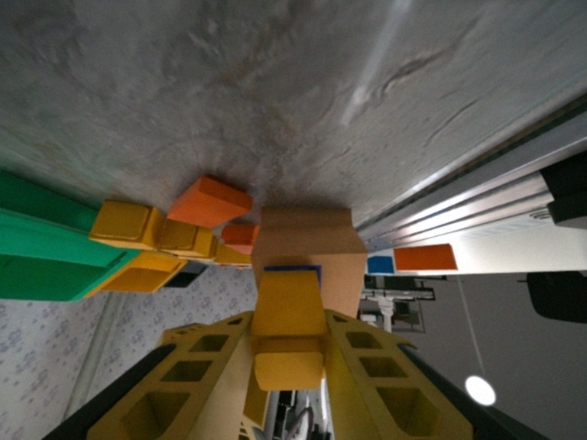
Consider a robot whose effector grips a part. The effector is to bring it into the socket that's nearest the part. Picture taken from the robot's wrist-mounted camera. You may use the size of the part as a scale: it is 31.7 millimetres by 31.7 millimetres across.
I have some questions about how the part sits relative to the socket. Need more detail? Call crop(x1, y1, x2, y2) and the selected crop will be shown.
crop(190, 240, 380, 430)
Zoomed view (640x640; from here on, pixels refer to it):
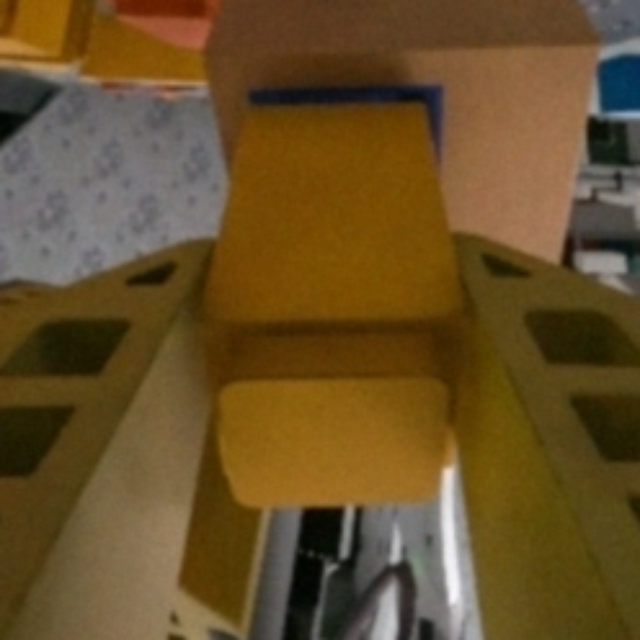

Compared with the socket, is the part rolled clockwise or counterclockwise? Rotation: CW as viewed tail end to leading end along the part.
Clockwise

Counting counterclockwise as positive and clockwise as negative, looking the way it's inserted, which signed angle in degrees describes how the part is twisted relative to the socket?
-2.1°

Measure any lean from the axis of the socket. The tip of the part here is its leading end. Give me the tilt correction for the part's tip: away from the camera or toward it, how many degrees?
Toward the camera, 5.0°

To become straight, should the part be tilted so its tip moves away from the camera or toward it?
It should be tilted so its tip moves toward the camera.

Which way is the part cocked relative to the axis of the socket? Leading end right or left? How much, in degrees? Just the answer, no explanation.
1.3 deg left

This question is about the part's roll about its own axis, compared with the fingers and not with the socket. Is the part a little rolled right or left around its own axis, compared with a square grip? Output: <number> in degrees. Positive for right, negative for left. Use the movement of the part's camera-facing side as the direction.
-1.2

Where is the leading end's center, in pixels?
(337, 171)

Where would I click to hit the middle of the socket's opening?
(349, 156)

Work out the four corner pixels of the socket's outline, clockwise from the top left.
(255, 95), (436, 90), (432, 210), (274, 214)

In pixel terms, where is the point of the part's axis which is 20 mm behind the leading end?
(336, 269)

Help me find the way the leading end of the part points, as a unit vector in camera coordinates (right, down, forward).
[-0.01, -0.38, 0.92]

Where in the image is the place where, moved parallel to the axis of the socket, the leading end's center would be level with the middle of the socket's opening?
(337, 155)
